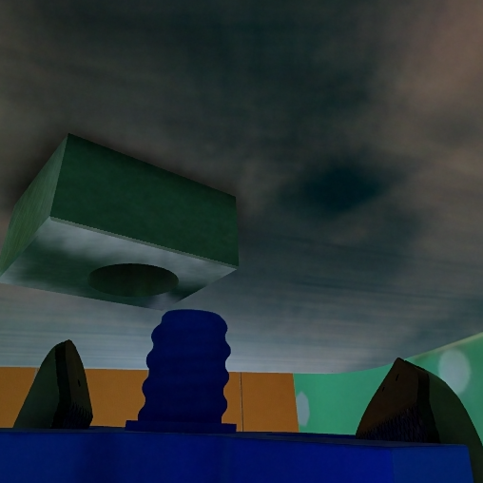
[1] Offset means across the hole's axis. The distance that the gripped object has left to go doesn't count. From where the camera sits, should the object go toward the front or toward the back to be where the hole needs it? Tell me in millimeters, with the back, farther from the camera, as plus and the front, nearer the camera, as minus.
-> -11.5 mm

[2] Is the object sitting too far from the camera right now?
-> Yes

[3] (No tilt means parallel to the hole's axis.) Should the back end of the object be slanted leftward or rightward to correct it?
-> It should be slanted rightward.

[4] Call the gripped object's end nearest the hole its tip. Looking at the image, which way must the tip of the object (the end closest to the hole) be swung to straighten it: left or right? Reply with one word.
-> left

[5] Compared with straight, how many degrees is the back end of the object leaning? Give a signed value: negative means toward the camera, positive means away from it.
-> +6°

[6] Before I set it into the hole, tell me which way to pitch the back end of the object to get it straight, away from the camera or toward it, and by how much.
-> Toward the camera by 6°

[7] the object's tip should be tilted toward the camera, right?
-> no

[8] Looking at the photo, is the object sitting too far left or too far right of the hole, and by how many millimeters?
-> Too far right, 16.4 mm

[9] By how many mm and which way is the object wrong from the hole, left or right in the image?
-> 16.4 mm right
